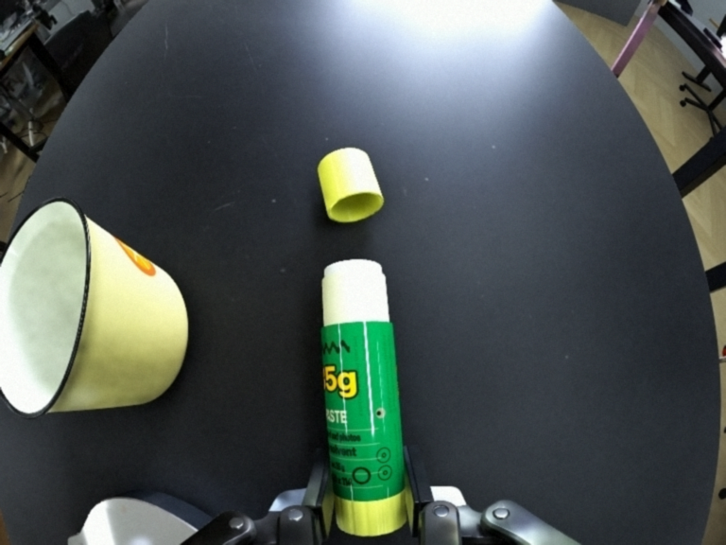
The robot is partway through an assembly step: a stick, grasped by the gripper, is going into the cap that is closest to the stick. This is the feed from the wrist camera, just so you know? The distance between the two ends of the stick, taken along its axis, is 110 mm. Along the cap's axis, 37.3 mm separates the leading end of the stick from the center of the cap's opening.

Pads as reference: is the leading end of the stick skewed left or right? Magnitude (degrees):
2 degrees left

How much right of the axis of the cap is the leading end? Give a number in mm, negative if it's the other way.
-9

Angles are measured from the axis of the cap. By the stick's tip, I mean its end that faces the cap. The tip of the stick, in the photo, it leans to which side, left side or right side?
right

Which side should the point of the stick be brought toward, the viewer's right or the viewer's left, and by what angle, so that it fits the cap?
The viewer's left, 10°

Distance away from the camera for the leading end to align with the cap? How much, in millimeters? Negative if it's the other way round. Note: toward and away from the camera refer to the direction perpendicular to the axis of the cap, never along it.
+16

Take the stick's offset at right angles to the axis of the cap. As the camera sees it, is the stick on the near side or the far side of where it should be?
the near side
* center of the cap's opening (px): (355, 208)
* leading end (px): (352, 268)
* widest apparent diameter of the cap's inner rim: 53 px
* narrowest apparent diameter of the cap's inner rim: 25 px
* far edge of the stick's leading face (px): (355, 276)
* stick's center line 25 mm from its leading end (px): (356, 326)
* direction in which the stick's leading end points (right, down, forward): [-0.07, -0.95, 0.29]
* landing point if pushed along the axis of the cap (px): (334, 197)
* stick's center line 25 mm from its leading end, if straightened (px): (367, 324)
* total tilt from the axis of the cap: 10 degrees
